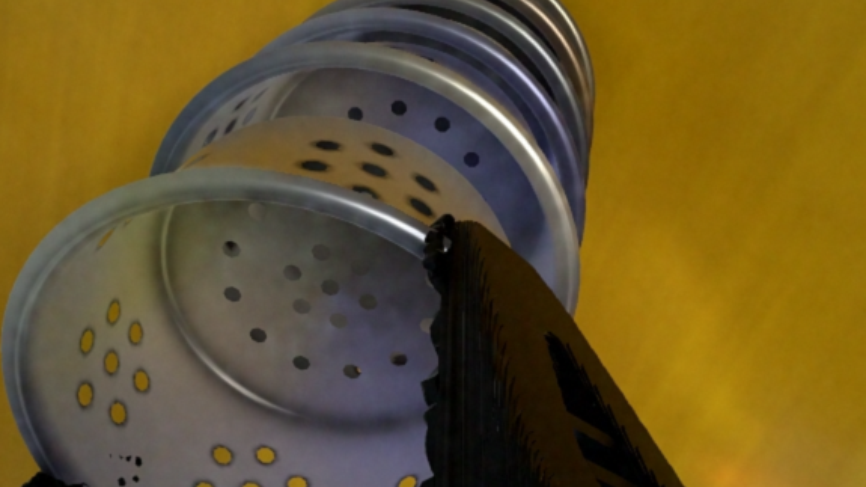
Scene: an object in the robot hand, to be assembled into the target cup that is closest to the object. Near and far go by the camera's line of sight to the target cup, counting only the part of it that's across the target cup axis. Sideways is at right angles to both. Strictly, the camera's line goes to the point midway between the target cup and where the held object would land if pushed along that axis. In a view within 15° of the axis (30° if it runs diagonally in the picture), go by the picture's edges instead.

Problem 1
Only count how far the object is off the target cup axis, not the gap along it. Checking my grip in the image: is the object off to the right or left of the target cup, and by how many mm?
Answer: Left, 0.8 mm
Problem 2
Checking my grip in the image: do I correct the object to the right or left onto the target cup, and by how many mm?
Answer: Right, 0.8 mm
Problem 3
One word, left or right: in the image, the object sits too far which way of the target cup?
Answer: left
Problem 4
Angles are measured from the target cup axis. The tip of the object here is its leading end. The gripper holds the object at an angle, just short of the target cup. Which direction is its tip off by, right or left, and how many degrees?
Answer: Left, 6 degrees
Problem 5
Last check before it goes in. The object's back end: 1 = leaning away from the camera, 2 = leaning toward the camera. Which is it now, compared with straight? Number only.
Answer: 1
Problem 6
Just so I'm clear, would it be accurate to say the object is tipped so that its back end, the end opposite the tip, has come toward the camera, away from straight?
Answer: No
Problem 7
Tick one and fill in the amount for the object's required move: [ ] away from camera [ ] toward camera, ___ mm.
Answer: Toward camera, 0.6 mm
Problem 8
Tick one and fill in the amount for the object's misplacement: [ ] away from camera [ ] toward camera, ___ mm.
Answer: Away from camera, 0.6 mm
